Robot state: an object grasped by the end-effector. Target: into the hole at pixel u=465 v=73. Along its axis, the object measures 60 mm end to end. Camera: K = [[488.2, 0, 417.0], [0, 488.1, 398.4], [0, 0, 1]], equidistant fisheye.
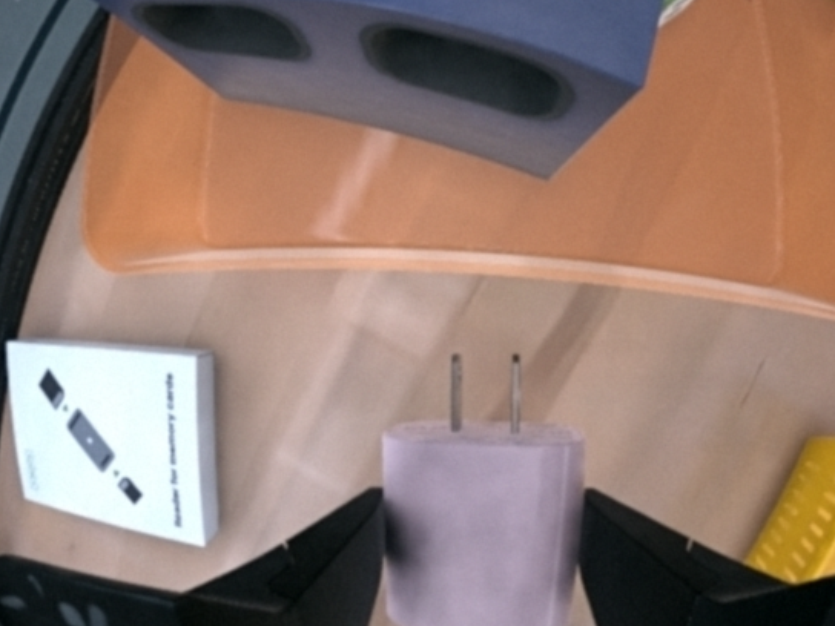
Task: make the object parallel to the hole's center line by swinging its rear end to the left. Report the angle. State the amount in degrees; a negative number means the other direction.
18
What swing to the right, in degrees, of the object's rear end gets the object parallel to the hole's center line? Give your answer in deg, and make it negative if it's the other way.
-18
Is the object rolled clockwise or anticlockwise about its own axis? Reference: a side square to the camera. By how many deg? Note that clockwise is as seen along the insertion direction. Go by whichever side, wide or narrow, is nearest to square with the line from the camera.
anticlockwise, 6 deg
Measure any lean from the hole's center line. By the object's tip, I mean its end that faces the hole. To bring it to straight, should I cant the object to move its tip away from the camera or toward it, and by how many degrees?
Tip toward the camera, 7°
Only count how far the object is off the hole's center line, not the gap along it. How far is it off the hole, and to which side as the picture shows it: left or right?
24 mm to the right
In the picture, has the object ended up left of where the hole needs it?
No
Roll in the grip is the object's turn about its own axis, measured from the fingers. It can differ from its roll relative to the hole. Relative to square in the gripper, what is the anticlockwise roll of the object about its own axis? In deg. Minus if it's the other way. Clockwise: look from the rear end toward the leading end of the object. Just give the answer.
10
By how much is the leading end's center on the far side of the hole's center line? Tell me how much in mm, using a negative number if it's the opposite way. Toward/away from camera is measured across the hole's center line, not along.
-6
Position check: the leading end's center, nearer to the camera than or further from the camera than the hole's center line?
nearer
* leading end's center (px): [486, 353]
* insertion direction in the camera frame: [0.30, -0.93, -0.22]
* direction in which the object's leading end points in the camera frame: [0.00, -1.00, -0.10]
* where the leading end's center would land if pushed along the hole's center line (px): [569, 95]
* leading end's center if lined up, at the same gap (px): [384, 317]
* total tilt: 20 deg
